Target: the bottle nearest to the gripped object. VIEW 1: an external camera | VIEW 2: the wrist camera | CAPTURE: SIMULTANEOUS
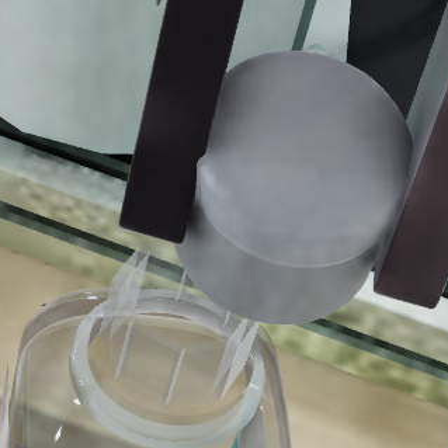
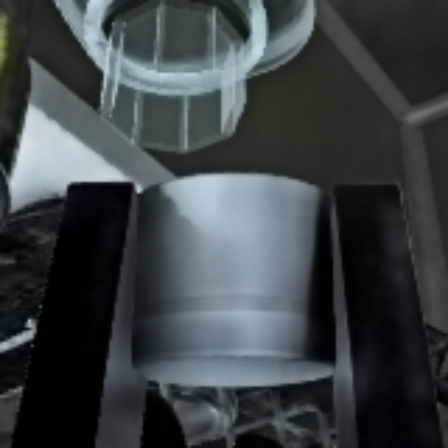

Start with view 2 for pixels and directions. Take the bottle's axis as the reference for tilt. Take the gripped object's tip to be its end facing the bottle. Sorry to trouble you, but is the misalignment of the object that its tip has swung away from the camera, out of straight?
No
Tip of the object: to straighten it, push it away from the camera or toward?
Away
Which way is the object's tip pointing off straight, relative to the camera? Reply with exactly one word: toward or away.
toward
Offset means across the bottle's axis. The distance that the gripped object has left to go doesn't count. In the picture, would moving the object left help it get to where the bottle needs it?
Yes
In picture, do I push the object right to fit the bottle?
No
